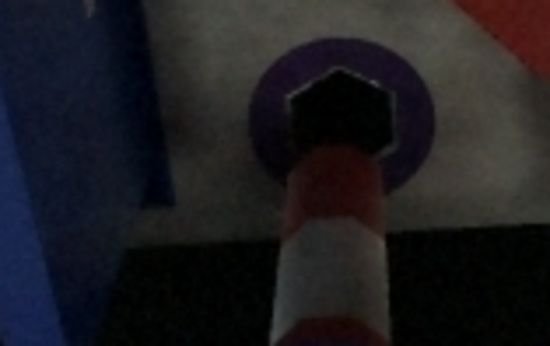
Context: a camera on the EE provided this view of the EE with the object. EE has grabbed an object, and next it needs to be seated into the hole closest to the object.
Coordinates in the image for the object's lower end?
[337, 161]
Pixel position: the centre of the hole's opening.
[342, 125]
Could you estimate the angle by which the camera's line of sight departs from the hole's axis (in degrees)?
26 degrees
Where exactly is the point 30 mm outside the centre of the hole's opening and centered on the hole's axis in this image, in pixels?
[342, 212]
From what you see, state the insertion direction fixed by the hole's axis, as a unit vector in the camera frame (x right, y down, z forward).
[-0.08, -0.50, 0.86]
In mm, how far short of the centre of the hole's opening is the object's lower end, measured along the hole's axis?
2.9 mm
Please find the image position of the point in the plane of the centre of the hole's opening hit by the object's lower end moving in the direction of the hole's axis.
[337, 153]
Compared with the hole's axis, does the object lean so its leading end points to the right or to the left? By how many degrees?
Right, 1 degree
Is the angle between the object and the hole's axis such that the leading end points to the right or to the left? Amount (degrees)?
Right, 1 degree
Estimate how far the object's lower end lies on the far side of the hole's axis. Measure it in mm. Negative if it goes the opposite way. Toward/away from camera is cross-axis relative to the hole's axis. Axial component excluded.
5.7
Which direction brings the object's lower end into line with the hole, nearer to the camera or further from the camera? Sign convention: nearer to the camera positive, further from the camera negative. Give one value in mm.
5.7
